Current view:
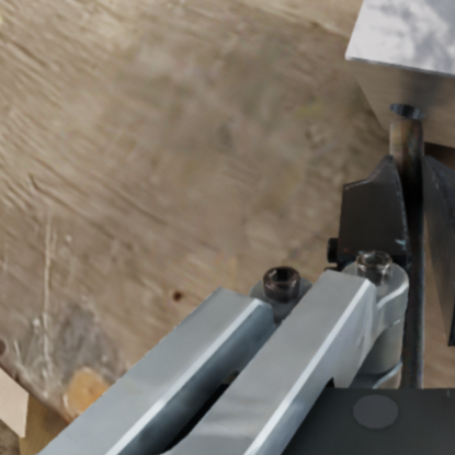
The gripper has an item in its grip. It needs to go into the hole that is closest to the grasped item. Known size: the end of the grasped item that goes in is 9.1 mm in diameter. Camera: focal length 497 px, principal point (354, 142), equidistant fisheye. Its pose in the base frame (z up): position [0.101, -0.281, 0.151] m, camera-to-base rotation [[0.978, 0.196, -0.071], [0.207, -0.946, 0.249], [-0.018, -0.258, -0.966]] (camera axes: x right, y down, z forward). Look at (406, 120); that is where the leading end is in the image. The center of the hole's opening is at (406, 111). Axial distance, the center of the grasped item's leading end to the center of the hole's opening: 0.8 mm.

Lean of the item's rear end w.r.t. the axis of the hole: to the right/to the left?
Right
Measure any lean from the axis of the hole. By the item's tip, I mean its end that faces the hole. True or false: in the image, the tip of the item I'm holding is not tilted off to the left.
False
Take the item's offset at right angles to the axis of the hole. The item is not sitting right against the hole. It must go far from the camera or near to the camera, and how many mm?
Near to the camera, by 5.0 mm.
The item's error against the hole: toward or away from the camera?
Away
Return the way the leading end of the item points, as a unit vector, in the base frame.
[-0.19, 0.98, 0.00]
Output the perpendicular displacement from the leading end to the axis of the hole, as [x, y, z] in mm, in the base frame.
[-0.5, 0.0, 5.0]
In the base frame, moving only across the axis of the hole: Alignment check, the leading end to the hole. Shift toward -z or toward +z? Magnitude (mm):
+z, 5.0 mm
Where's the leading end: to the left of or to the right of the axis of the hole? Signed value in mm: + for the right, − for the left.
+0.6
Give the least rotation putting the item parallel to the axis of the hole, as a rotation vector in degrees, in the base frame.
[0, 0, -15]
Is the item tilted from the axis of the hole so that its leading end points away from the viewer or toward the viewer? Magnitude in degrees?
0°
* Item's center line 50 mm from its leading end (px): (406, 305)
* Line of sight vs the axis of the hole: 71°
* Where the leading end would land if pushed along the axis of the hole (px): (407, 117)
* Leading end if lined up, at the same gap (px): (406, 114)
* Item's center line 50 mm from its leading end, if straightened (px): (354, 298)
